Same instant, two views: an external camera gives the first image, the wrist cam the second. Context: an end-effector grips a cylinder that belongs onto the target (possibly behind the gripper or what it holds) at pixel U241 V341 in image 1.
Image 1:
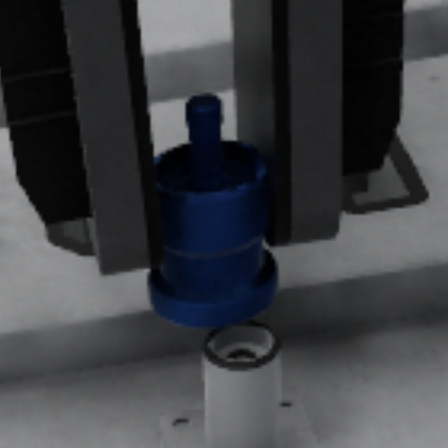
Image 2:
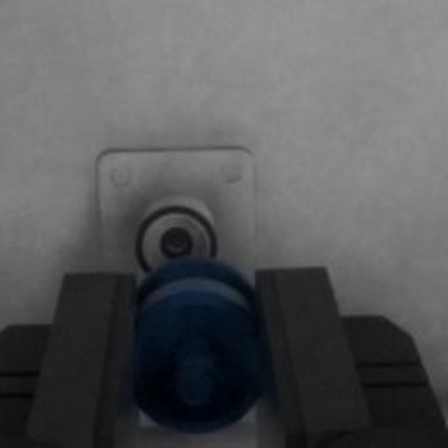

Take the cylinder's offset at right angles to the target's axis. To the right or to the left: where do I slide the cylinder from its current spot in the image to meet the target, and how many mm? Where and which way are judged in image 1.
To the right, 2.9 mm

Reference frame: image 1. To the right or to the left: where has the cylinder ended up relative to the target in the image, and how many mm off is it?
To the left, 2.9 mm

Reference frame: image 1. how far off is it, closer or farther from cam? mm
farther, 7.3 mm

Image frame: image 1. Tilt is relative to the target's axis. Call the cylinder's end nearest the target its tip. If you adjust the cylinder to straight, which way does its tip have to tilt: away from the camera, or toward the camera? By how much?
Away from the camera, 4 degrees

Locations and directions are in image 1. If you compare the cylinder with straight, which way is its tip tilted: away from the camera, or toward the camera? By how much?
Toward the camera, 4 degrees
